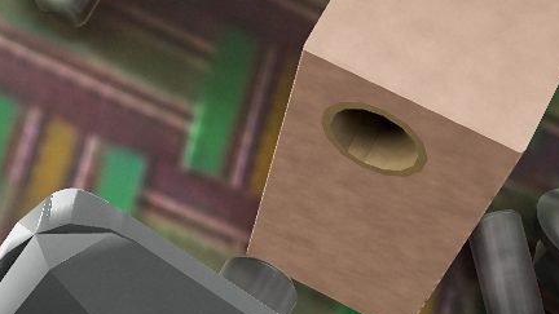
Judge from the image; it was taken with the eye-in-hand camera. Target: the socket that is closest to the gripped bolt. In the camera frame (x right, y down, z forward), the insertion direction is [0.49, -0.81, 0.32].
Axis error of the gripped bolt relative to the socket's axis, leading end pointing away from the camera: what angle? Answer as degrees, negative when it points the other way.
-0.5
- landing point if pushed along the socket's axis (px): (362, 101)
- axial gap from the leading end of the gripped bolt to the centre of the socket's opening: 29.1 mm
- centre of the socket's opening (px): (373, 140)
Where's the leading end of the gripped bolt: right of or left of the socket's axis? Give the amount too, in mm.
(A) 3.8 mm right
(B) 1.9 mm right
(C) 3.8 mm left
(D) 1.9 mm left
C
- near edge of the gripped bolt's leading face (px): (273, 259)
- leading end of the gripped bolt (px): (265, 274)
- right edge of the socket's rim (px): (415, 162)
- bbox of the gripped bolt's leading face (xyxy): [229, 249, 301, 298]
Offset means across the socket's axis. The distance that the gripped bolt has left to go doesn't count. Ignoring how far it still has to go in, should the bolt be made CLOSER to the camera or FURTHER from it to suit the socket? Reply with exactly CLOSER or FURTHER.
FURTHER
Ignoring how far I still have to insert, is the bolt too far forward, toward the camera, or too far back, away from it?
It's too far forward.
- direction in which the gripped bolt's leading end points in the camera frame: [0.49, -0.81, 0.32]
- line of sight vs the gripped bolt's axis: 66.6°
